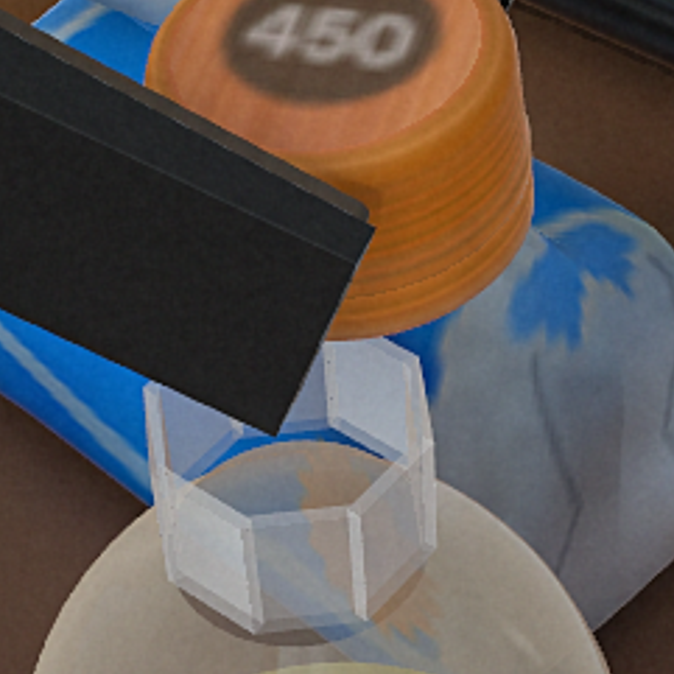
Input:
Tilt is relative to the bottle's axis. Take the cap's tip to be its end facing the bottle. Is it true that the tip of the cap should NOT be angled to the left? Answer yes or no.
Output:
no
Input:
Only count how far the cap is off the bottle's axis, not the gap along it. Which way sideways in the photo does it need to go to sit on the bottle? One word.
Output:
left
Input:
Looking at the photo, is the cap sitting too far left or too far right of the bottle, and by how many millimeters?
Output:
Too far right, 7.2 mm
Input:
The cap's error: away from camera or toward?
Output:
Away from the camera.
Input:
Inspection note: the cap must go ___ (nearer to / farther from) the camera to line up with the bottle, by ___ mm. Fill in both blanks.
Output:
Nearer to, 13.0 mm
